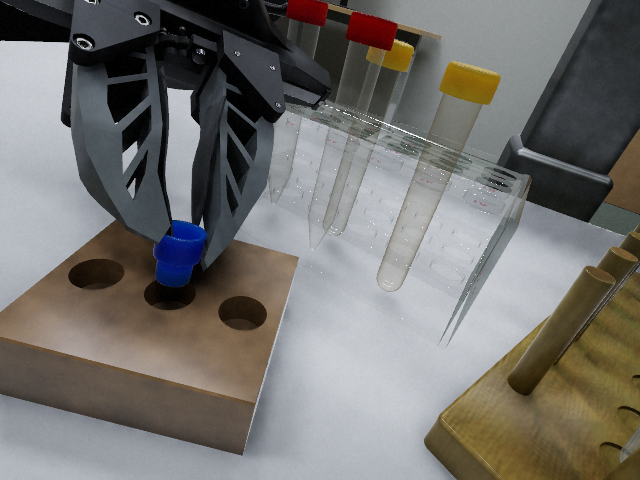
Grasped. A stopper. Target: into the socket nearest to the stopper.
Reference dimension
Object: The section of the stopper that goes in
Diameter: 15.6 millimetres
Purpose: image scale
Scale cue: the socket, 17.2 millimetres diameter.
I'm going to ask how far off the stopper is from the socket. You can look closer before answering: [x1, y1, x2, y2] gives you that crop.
[100, 200, 220, 320]
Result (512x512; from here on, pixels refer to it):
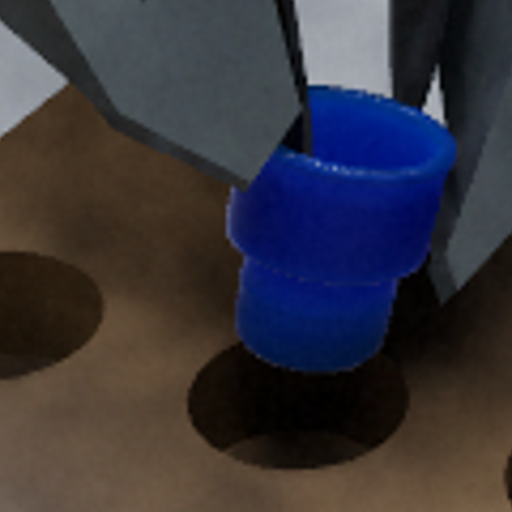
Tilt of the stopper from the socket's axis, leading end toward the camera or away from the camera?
toward
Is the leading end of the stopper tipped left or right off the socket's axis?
left
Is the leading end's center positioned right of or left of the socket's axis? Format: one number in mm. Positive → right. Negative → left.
0
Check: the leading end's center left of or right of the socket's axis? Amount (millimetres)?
0 mm
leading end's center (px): [307, 341]
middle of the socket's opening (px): [300, 396]
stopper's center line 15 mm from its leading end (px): [340, 180]
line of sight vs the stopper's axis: 59 degrees
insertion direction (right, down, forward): [-0.24, 0.82, 0.52]
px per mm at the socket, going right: 12.9
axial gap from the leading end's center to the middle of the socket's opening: 5 mm
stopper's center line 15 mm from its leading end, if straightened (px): [315, 193]
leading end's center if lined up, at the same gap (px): [302, 354]
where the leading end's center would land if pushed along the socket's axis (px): [305, 383]
